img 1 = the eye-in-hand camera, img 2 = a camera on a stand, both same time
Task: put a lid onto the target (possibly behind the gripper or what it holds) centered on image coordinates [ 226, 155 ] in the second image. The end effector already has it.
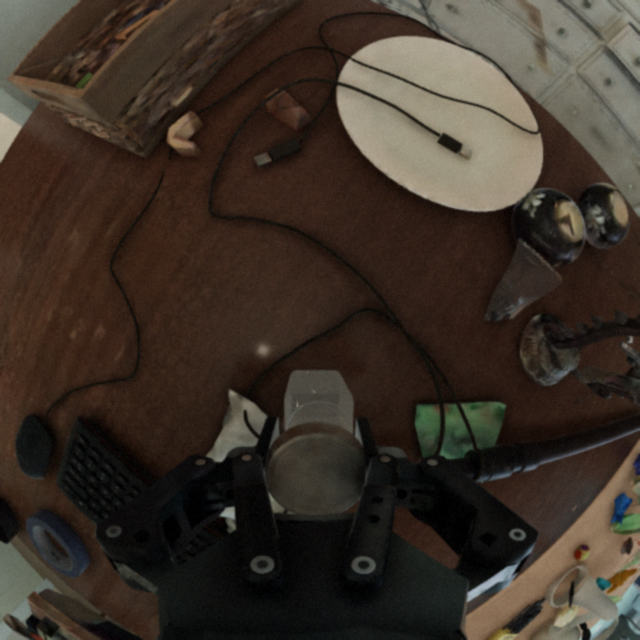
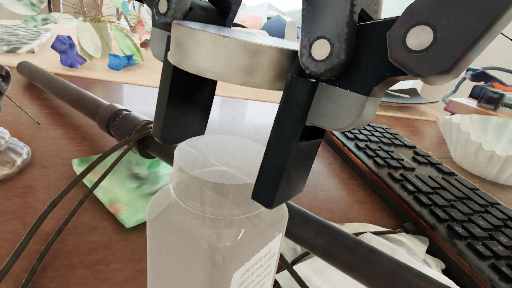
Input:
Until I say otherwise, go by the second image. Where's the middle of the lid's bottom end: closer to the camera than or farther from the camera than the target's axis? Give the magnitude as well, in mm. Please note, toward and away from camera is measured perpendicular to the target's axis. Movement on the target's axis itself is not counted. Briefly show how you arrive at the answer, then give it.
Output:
The second image: leading end at (243, 71), target at (226, 155)
The first image: leading end at (316, 466), target at (320, 440)
Let g be the gap along the axis, d the offset away from the second image's camera, and s the offset to the right in the second image
s ≈ 1.7 mm
In the second image it looks 26.6 mm out along the axis: 0.88 g + 0.48 d = 26.6
In the first image it looks -2.1 mm across the axis (right is positive): 0.6 d - 0.8 s = -2.1
Solving: g = 30.9 mm, d = -1.2 mm
=> closer, 1.2 mm

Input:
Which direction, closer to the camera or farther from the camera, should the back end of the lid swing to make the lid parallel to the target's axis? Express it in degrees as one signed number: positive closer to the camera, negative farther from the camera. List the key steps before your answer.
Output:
If it were straight, the lid would be seen about 78° from end-on
It's seen about 80° from end-on
Its back end leans 80 - 78 = 2° farther from the camera, so its leading end points closer to the camera
=> 2

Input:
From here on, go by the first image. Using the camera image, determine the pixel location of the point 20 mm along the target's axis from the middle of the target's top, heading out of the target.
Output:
(320, 456)

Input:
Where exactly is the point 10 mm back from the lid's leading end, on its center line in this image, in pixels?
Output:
(316, 478)

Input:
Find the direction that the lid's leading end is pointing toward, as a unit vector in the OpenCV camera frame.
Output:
[-0.01, -0.07, 1.00]

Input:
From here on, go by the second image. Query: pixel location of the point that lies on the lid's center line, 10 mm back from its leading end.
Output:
(249, 37)

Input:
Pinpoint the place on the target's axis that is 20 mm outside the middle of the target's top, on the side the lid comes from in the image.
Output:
(233, 102)

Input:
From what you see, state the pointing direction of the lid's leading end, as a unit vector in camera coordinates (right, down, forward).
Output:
[-0.20, 0.90, 0.38]

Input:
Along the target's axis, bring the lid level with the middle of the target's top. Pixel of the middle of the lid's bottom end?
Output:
(231, 157)

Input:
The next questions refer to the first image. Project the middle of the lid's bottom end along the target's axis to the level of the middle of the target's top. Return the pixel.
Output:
(316, 440)

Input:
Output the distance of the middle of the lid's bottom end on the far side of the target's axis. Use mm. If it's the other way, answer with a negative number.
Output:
0.1
